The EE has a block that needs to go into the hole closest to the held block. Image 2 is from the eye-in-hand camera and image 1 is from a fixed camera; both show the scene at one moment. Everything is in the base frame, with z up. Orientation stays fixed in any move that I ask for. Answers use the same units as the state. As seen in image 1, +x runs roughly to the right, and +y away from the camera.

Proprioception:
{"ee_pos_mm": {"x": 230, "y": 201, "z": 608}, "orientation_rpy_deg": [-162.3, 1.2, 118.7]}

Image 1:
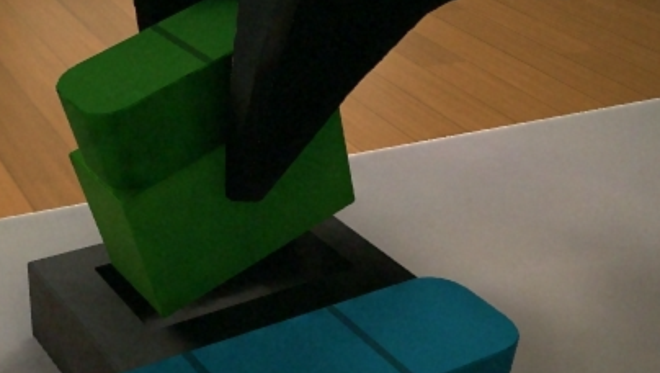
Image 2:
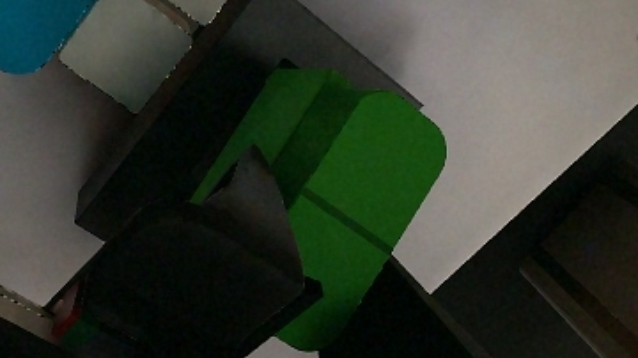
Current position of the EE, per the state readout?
{"x": 230, "y": 201, "z": 608}
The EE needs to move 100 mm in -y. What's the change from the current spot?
{"x": 0, "y": -100, "z": 0}
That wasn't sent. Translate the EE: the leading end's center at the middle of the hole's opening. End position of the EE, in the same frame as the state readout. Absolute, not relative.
{"x": 229, "y": 203, "z": 596}
